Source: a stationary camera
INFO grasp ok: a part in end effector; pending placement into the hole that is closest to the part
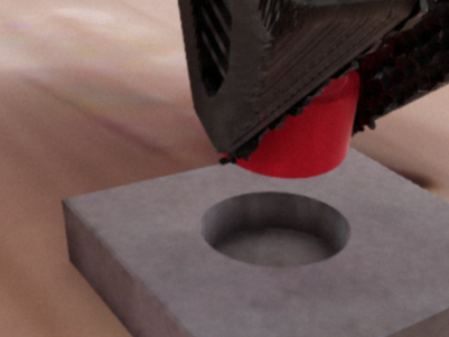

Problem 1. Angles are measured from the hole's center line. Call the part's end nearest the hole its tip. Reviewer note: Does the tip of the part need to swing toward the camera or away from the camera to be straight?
The tip needs to swing 9° toward the camera.

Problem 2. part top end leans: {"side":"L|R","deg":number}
{"side":"R","deg":3}
